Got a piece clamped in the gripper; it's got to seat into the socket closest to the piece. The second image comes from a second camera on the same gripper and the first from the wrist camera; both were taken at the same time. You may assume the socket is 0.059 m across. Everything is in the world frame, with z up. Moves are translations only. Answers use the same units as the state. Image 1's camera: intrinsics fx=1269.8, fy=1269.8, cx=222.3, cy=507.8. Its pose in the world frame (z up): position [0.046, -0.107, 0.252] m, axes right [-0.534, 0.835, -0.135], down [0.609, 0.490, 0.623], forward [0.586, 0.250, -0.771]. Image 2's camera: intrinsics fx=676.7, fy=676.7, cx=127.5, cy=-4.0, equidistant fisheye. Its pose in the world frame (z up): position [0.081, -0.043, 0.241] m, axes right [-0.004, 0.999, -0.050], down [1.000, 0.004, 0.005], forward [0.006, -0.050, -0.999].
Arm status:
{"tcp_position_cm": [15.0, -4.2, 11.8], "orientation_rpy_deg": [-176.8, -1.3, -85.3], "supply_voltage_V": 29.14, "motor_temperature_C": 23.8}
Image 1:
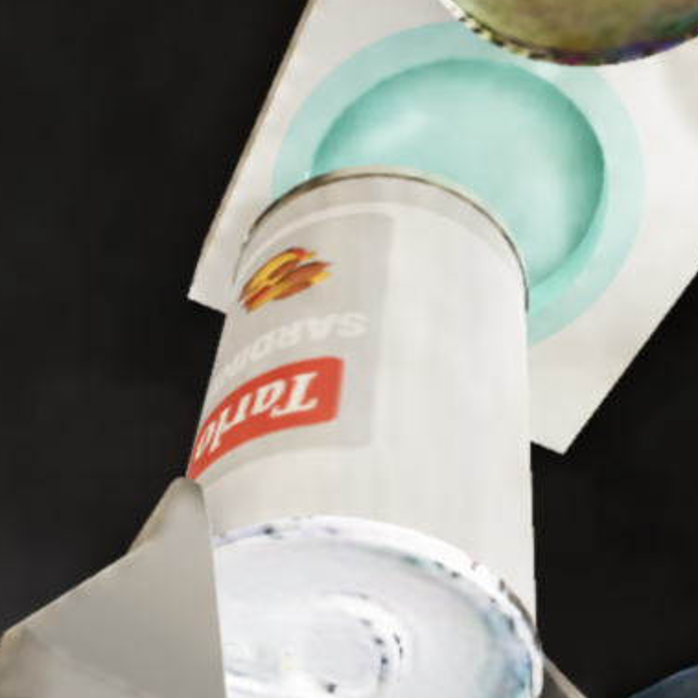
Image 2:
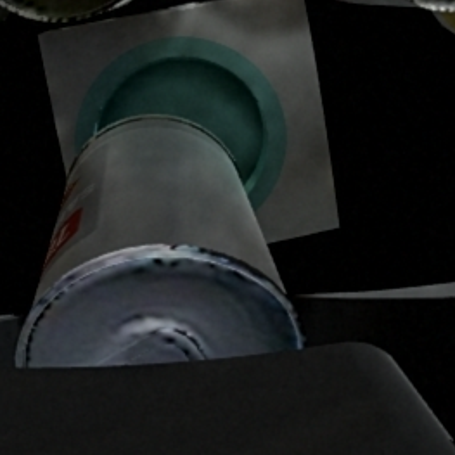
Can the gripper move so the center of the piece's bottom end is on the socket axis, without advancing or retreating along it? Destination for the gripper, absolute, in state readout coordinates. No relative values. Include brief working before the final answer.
Now at [15.0, -4.2, 11.8]
Move by [-1.1, 0.9, 0.0]
x: 15.0 - 1.1 = 13.9
y: -4.2 + 0.9 = -3.3
z: 11.8 + 0.0 = 11.8
Final answer: [13.9, -3.3, 11.8]
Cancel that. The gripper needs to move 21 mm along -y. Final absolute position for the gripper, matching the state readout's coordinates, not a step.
[15.0, -6.3, 11.8]
